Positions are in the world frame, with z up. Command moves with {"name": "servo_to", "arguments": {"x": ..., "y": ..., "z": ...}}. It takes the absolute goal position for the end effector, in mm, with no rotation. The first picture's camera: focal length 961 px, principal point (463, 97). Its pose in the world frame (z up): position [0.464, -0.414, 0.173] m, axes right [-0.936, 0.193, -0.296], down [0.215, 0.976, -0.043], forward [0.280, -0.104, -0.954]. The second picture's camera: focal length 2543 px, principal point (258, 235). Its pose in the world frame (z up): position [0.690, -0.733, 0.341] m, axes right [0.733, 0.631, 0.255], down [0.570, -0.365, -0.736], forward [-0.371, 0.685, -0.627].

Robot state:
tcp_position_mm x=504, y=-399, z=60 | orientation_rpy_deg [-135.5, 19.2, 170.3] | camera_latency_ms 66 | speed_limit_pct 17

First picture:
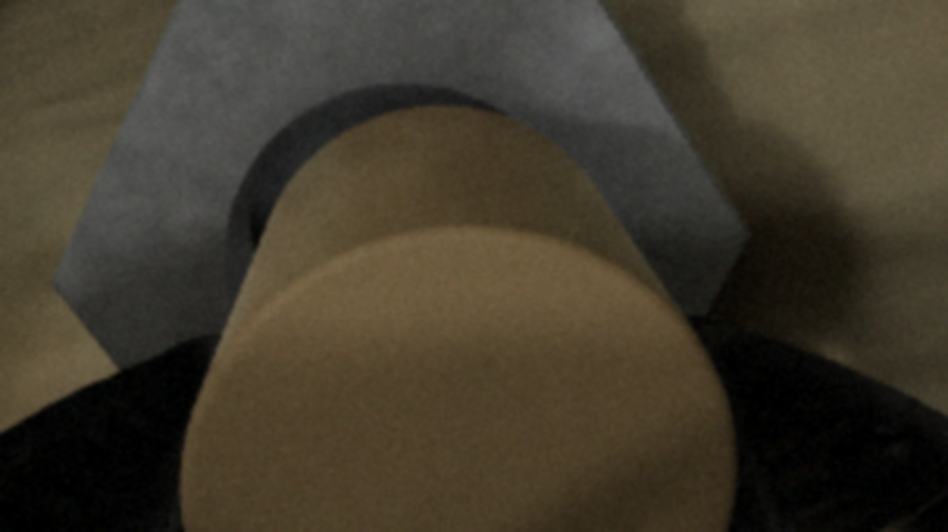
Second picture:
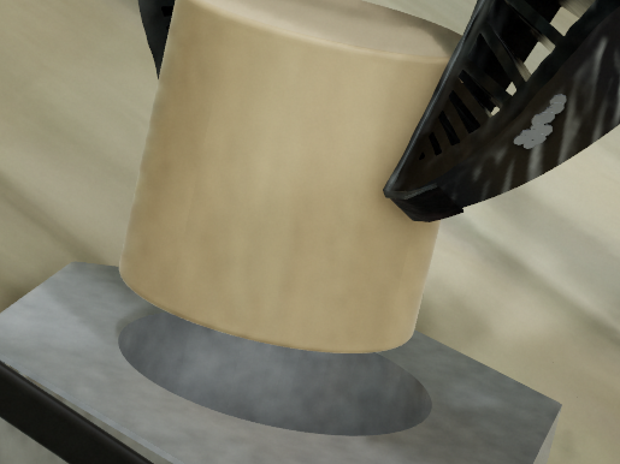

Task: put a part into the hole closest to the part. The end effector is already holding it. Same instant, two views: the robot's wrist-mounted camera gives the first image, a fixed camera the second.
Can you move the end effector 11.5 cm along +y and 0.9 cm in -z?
{"name": "servo_to", "arguments": {"x": 504, "y": -284, "z": 51}}
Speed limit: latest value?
17%
